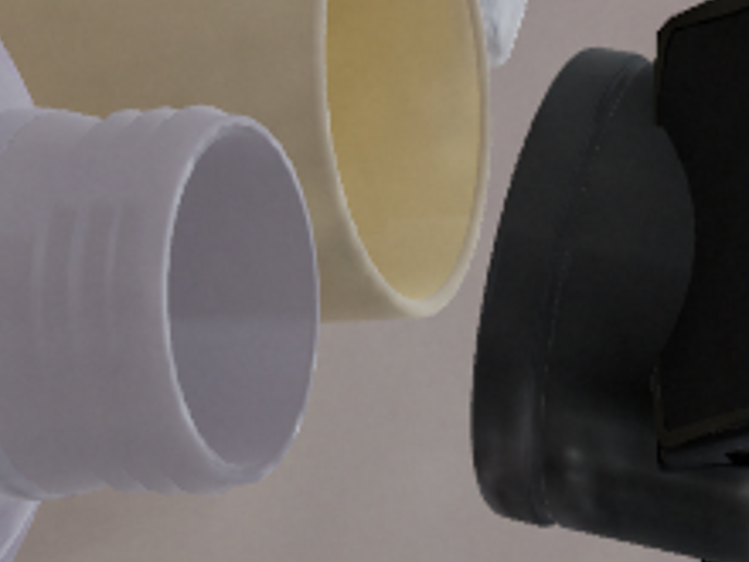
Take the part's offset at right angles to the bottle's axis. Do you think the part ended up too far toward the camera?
No

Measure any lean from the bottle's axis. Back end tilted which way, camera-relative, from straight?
Away from the camera.

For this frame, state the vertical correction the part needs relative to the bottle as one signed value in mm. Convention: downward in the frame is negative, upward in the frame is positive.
-1 mm

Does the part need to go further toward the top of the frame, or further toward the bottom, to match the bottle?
Further toward the bottom

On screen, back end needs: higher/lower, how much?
Higher, 12.6°

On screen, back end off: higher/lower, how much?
Lower, 12.6°

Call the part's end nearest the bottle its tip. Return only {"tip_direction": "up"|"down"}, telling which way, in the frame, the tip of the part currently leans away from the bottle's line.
{"tip_direction": "up"}
